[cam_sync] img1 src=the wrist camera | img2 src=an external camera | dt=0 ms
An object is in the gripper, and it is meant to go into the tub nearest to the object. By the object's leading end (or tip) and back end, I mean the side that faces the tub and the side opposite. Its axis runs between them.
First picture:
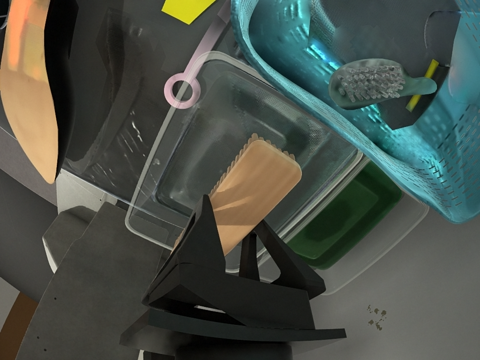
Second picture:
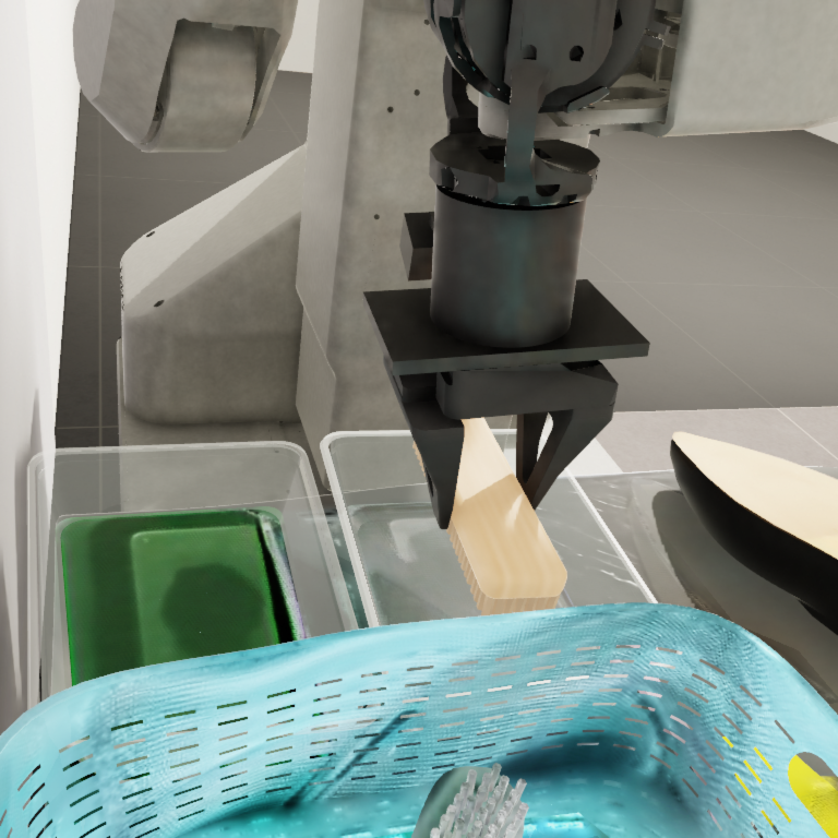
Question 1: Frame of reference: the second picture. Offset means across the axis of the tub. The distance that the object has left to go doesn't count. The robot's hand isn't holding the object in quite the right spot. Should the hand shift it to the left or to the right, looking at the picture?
It should shift it to the right.
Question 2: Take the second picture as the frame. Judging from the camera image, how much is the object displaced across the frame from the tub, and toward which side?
5.9 mm toward the left
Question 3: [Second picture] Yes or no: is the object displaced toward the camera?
No
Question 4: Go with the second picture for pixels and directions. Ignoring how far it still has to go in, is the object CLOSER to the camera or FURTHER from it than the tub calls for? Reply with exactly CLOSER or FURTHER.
FURTHER
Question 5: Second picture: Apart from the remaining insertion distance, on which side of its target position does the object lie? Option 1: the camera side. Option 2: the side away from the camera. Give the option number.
2
